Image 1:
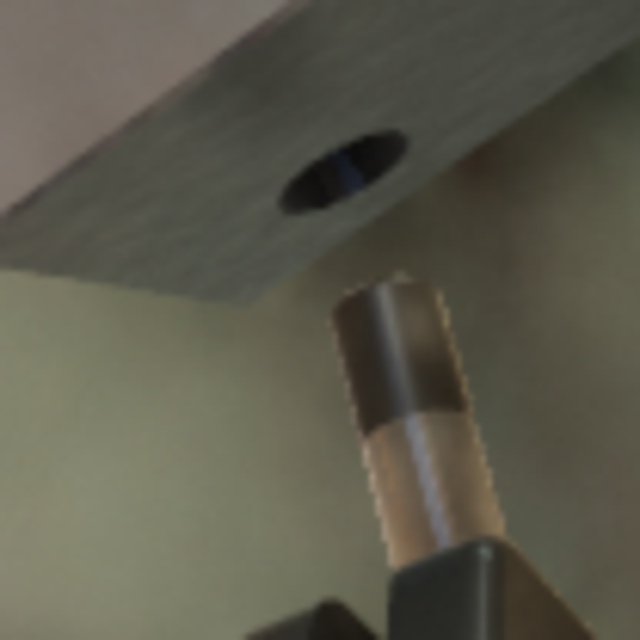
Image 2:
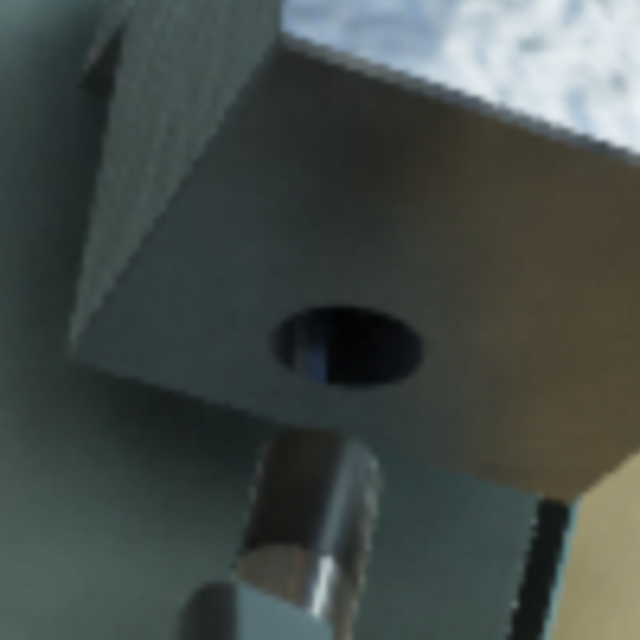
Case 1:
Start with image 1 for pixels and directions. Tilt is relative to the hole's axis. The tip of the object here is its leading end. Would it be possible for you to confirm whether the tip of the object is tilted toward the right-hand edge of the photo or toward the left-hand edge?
It is tilted toward the right-hand edge.

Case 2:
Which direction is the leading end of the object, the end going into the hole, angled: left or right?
right

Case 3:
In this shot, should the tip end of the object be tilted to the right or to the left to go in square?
It should be tilted to the left.

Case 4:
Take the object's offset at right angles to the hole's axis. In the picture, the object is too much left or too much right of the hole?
Too much left

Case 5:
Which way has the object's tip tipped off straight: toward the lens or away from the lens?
Away from the lens, by 6°.

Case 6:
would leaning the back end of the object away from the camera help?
yes

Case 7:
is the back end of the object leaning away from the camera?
no
